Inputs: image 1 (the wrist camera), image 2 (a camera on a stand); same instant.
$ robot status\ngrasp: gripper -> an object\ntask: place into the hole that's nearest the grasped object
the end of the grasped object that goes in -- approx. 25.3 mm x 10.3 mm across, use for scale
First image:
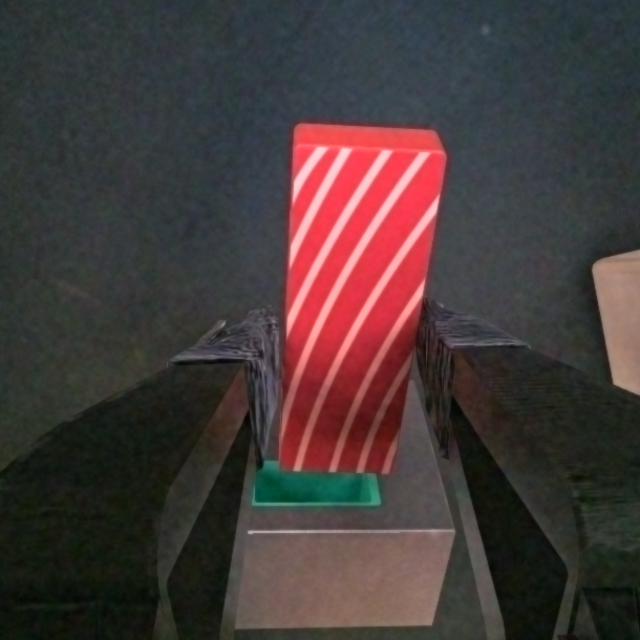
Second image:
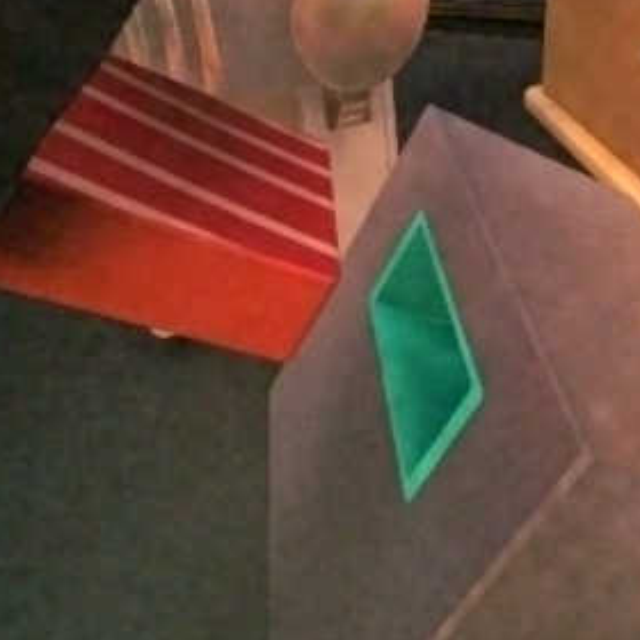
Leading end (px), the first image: [335, 456]
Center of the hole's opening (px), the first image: [312, 482]
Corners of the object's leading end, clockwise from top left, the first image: [279, 438], [388, 442], [393, 475], [278, 472]
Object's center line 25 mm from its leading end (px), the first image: [344, 369]
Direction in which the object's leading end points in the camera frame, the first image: [-0.06, 0.83, 0.56]
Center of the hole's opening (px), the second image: [414, 336]
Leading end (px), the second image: [314, 242]
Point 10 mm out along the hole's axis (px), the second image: [326, 310]
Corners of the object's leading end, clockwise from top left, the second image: [330, 142], [345, 283], [294, 368], [291, 213]
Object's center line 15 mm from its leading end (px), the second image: [160, 189]
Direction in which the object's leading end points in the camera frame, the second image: [0.84, 0.33, 0.43]
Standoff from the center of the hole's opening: 13.1 mm
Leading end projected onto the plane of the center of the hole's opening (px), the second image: [428, 281]
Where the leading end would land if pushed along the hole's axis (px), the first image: [330, 496]
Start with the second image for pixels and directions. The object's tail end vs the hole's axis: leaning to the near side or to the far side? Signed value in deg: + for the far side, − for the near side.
0
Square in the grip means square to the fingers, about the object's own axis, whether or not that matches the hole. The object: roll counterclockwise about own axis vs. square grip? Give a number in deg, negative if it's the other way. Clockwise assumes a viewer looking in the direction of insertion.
1
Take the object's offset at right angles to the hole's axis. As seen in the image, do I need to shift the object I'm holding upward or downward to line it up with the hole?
downward
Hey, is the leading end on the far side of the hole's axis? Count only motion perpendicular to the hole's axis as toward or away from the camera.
Yes
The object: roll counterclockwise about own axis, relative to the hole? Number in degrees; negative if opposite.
-2
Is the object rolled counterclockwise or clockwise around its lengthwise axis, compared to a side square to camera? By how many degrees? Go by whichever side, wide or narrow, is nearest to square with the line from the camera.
32 degrees clockwise
